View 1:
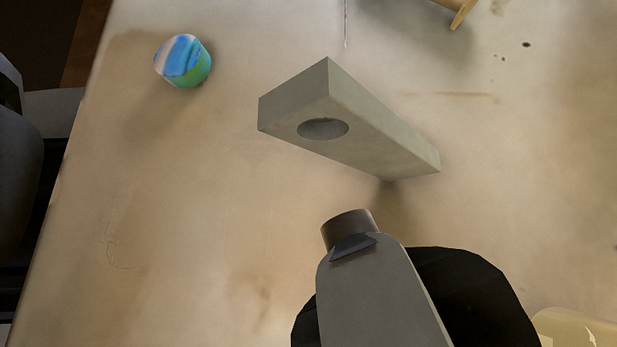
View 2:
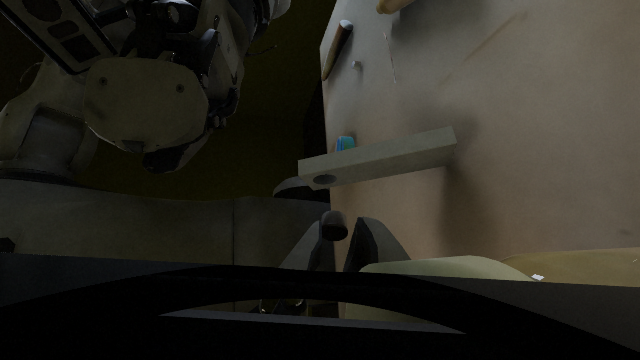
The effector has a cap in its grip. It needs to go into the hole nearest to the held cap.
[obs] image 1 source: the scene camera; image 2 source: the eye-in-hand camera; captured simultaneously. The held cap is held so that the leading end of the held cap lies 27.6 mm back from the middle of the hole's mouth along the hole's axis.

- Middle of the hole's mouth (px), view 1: [322, 130]
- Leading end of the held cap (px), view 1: [345, 221]
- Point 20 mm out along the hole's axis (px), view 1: [324, 194]
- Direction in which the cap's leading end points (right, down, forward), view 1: [-0.29, -0.81, 0.50]
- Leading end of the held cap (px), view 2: [334, 218]
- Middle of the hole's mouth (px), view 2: [324, 179]
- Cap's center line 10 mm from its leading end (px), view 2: [333, 232]
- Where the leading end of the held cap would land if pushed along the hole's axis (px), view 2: [330, 176]
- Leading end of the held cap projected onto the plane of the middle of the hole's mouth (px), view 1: [340, 131]
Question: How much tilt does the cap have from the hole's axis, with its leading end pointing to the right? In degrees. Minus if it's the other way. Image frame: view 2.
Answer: 6
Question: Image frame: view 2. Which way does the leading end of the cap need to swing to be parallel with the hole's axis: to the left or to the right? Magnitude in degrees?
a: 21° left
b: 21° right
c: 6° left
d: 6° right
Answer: c
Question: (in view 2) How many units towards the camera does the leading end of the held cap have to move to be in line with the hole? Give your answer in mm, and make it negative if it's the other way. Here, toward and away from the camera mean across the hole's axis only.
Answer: -4.4
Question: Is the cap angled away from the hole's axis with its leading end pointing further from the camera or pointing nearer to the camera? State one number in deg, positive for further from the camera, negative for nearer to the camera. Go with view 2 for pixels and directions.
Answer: 22
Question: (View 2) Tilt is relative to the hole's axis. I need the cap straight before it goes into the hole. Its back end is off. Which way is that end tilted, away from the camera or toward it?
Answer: Toward the camera.
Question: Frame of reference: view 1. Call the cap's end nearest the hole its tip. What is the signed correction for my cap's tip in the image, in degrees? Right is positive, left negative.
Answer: 18°
